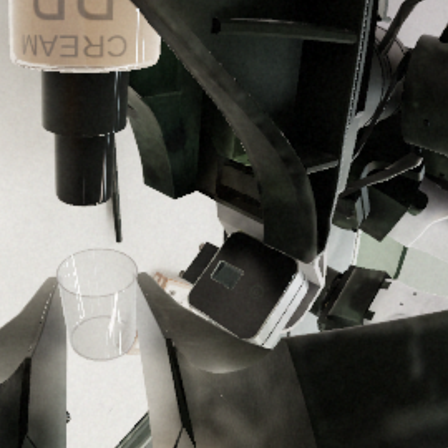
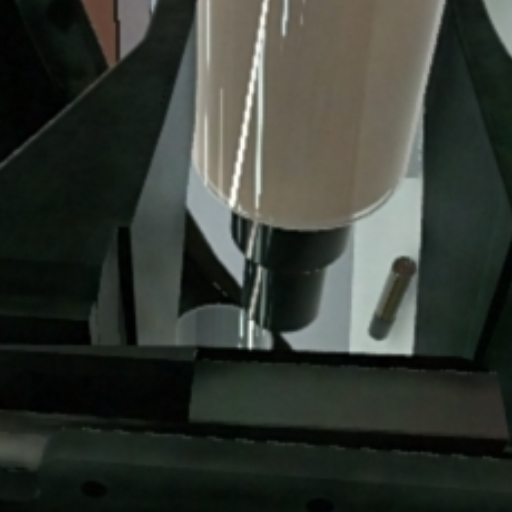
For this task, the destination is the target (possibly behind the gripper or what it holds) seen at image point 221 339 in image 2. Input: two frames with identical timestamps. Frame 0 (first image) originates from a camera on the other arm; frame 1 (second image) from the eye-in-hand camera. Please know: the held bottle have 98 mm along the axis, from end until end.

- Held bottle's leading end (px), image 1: (84, 196)
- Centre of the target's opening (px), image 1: (96, 270)
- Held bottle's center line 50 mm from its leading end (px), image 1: (85, 12)
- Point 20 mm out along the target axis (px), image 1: (91, 206)
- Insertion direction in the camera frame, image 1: [0.04, 0.85, 0.53]
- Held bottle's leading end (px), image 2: (280, 306)
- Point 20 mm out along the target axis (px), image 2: (226, 270)
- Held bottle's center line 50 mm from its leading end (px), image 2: (305, 104)
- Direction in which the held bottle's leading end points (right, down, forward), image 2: [-0.01, 0.70, 0.71]
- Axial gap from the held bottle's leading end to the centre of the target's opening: 16.6 mm
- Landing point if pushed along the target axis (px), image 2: (273, 362)
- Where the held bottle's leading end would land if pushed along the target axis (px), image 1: (88, 245)
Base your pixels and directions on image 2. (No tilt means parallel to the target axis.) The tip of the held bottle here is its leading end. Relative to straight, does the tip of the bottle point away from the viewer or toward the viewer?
away
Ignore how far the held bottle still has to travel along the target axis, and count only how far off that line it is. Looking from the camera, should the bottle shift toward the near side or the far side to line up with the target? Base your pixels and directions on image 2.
Far side
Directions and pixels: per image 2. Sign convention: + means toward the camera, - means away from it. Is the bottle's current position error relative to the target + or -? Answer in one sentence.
The error is +.
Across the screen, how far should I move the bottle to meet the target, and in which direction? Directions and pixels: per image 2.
11.9 mm to the left
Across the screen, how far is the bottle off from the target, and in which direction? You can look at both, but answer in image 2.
11.9 mm to the right
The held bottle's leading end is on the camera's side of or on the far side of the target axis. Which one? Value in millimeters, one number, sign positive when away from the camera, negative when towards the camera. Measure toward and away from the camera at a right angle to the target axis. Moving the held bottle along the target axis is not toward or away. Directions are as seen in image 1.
13.0
